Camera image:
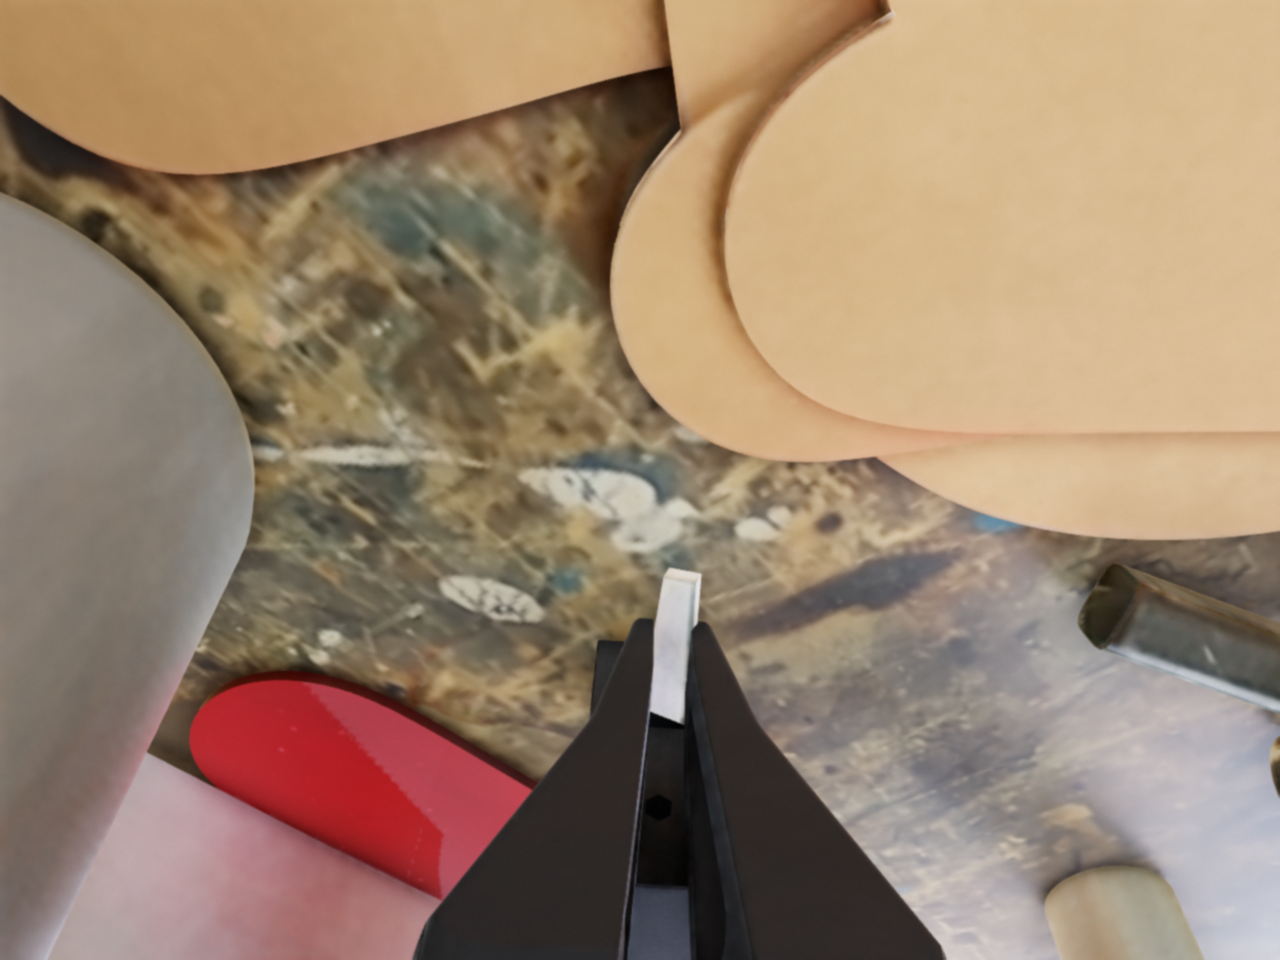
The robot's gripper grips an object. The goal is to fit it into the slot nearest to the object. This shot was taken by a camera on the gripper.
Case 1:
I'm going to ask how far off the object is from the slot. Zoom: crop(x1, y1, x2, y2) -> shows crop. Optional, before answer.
crop(510, 540, 750, 780)
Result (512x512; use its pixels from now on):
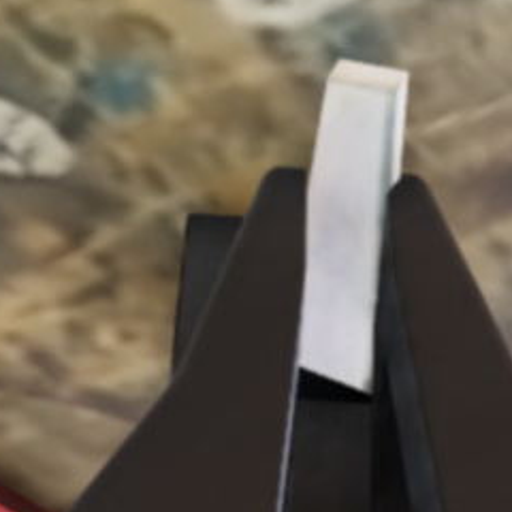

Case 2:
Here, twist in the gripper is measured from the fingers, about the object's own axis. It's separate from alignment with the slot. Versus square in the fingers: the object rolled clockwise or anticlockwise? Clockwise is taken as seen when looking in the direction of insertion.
clockwise

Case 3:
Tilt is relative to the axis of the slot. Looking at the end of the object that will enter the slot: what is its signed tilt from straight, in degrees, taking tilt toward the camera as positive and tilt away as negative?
-2°

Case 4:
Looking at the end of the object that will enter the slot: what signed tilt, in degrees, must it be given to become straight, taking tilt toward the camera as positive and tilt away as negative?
2°

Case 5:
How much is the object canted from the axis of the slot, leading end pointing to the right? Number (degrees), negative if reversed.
-1

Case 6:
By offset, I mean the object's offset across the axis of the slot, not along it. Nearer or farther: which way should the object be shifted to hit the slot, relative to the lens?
Farther

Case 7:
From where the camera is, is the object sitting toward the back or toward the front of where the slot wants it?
front

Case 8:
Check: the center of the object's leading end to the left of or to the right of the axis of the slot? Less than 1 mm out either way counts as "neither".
neither

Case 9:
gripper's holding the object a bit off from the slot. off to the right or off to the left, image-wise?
to the right

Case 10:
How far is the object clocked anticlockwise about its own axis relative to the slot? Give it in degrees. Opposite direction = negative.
-23

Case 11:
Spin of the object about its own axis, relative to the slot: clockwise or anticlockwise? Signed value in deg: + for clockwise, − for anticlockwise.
+23
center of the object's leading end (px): x=330, y=367
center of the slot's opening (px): x=322, y=377
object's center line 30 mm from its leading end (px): x=358, y=137
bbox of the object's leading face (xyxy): [278, 338, 382, 397]
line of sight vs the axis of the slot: 39 degrees
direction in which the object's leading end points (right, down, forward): [-0.06, 0.78, 0.62]
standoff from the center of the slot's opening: 4.3 mm
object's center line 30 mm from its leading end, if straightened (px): x=352, y=127
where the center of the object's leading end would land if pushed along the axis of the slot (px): x=327, y=398
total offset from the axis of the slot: 2.4 mm
